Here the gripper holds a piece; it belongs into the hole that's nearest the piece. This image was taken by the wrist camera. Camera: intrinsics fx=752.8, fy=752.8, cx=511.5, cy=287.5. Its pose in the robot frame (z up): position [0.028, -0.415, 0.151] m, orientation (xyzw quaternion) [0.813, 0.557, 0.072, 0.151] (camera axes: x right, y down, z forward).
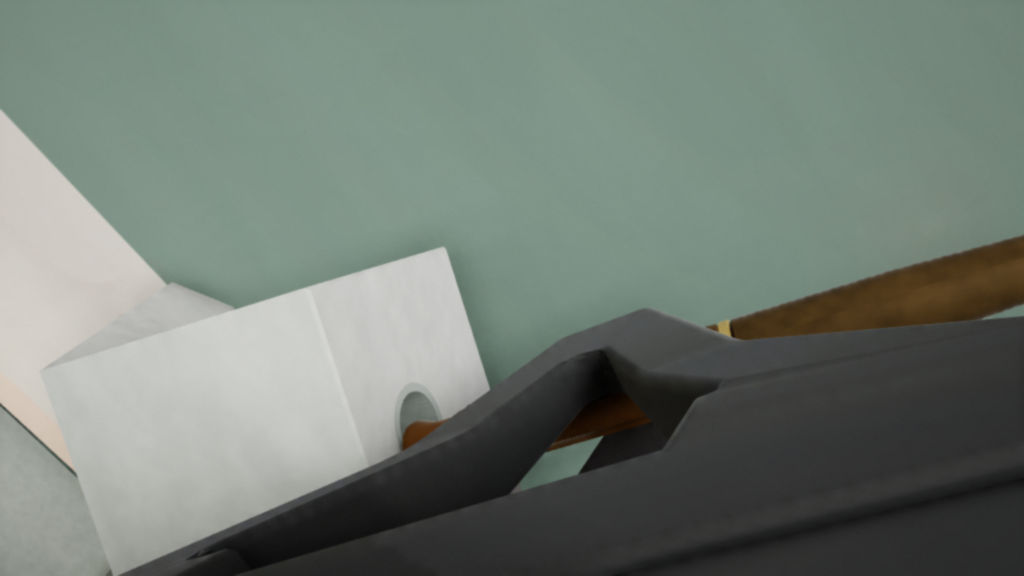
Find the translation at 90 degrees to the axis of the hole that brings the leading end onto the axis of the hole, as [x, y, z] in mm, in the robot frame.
[-1.6, 1.3, -5.1]
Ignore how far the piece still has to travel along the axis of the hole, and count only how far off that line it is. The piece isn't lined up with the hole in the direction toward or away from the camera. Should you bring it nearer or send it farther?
Farther
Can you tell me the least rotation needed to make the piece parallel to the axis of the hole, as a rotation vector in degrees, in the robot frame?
[3, 1, -5]
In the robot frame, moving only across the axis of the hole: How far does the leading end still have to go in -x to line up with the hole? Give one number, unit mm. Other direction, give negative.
1.6
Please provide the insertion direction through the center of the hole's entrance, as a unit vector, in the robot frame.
[0.00, -0.97, -0.24]
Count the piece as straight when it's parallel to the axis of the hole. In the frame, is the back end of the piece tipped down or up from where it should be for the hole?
up
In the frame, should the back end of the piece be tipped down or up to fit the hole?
down
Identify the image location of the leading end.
[419, 454]
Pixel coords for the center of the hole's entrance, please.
[420, 427]
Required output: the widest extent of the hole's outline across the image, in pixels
74 px
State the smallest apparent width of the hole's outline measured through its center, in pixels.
39 px
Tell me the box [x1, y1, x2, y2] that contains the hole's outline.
[399, 391, 440, 464]
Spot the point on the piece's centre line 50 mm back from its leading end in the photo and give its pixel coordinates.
[753, 351]
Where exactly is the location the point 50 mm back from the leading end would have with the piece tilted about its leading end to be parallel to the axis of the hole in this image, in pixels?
[764, 389]
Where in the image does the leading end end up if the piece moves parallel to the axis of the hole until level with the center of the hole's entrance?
[411, 455]
